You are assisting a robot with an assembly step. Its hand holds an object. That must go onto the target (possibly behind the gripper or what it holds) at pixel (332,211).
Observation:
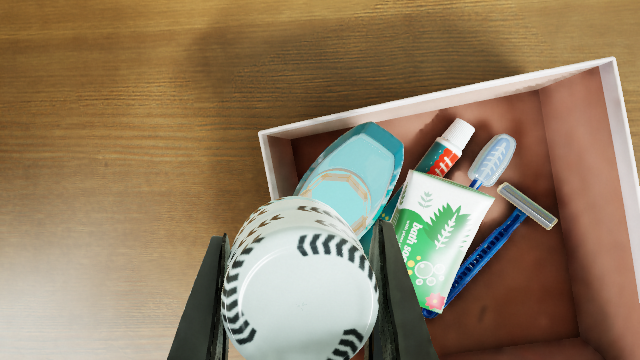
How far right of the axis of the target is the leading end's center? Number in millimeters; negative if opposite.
-7.2
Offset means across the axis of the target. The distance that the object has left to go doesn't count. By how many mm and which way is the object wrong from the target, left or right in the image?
7.2 mm left
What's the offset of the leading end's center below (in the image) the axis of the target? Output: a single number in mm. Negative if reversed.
6.3
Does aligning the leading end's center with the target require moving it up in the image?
yes
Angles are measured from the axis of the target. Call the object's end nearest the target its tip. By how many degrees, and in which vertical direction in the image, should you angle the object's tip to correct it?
3.2° down
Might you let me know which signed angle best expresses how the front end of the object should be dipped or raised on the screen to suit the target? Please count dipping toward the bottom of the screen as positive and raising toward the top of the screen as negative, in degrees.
+3.2°
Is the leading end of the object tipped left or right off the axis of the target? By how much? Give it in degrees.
left, 11.7 deg
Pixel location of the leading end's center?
(294, 254)
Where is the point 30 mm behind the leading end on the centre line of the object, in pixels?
(300, 298)
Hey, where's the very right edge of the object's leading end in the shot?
(353, 252)
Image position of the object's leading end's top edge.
(294, 195)
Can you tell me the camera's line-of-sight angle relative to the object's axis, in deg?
17.2 deg
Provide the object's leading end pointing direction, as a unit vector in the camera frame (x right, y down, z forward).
[-0.10, -0.12, 0.99]
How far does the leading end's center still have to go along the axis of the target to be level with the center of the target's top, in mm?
Hard to tell from nearly end-on: probably 36 to 53 mm. A side view would settle it.
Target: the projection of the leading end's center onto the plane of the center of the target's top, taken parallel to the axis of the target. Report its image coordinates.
(312, 228)
